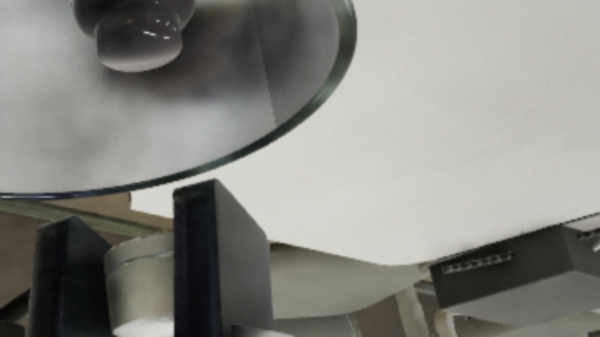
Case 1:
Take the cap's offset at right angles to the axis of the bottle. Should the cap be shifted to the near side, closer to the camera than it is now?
Yes
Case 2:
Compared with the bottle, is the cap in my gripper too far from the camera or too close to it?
It's too far from the camera.
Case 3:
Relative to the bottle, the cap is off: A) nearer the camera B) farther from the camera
B
